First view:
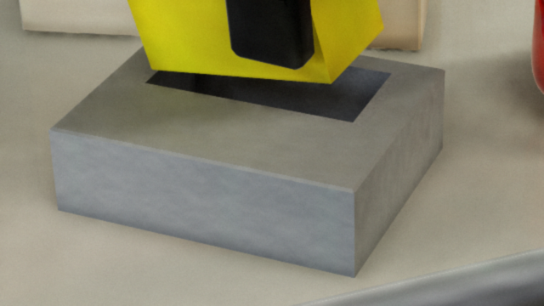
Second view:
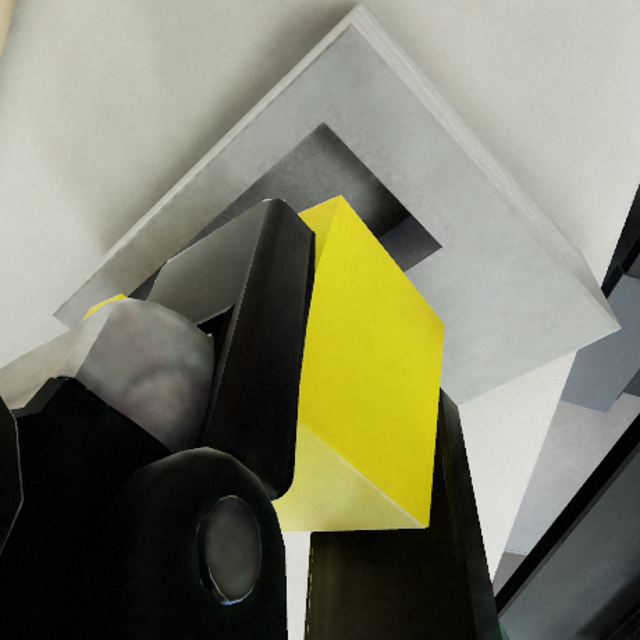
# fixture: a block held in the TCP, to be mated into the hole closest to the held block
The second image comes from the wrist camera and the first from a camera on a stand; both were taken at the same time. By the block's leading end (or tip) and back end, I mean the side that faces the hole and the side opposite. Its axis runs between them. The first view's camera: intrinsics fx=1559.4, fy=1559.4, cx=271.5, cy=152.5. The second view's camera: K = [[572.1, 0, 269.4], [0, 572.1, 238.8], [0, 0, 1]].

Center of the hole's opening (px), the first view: (268, 78)
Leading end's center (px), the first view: (266, 50)
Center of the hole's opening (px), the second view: (258, 283)
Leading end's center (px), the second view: (247, 312)
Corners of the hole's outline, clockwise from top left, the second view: (108, 313), (323, 120), (442, 247), (211, 399)
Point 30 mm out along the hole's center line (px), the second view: (212, 398)
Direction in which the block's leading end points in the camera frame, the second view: [0.27, -0.66, 0.70]
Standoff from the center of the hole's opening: 8.6 mm
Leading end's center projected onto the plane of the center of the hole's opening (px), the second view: (257, 285)
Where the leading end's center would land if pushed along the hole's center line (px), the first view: (267, 78)

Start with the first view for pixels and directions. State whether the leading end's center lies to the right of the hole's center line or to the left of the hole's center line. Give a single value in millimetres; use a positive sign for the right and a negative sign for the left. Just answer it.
-0.4

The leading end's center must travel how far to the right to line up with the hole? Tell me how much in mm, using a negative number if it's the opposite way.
+0.4

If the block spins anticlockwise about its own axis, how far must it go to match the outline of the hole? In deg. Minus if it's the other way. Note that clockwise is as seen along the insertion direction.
+9

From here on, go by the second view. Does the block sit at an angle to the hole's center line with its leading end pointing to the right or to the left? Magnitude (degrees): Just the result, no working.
0 degrees
